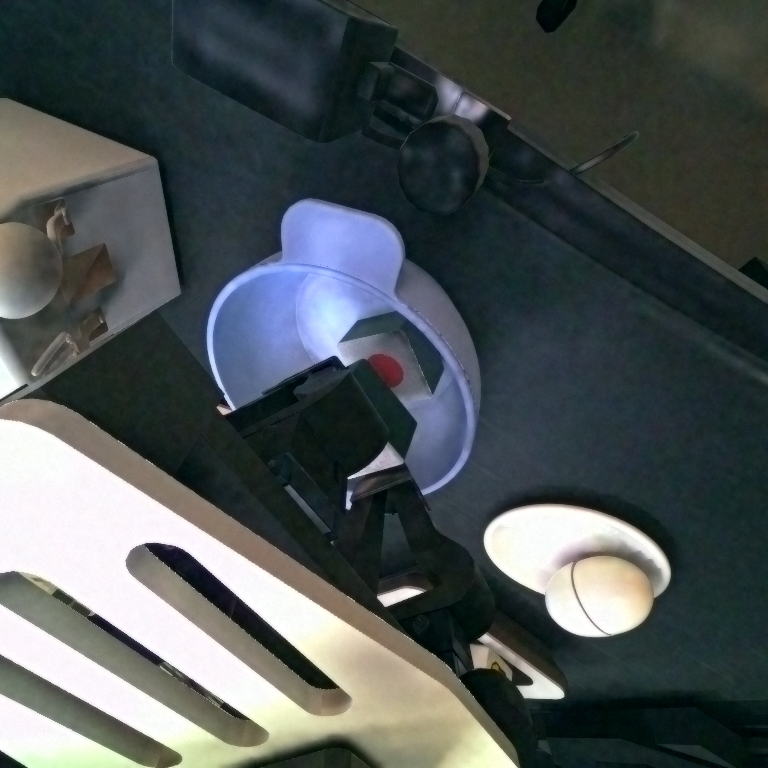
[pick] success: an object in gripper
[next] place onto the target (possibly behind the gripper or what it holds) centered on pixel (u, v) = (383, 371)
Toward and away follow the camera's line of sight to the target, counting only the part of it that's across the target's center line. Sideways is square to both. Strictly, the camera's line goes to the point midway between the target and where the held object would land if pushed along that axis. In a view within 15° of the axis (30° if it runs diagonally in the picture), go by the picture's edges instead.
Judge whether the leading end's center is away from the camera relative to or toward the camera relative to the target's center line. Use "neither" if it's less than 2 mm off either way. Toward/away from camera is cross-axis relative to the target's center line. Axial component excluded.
away
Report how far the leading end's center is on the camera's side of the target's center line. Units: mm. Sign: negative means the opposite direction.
-4.3
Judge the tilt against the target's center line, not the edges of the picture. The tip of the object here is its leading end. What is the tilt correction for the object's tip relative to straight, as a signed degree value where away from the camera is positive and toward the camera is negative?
-2.9°
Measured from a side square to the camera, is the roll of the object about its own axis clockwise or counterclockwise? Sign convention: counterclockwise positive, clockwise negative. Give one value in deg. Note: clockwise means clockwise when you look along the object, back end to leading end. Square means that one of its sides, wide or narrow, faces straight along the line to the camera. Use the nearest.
-29.5
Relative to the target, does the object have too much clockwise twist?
No.
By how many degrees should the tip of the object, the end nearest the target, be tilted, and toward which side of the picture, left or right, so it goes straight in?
3.0° to the right
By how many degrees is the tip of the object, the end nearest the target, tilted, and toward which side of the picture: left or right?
3.0° to the left
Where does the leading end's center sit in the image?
[361, 405]
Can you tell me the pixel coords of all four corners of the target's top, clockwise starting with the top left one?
[334, 344], [402, 329], [433, 399], [368, 406]
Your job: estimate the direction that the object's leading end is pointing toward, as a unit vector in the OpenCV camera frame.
[0.30, -0.60, 0.75]
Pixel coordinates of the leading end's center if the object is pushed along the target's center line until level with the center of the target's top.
[379, 377]
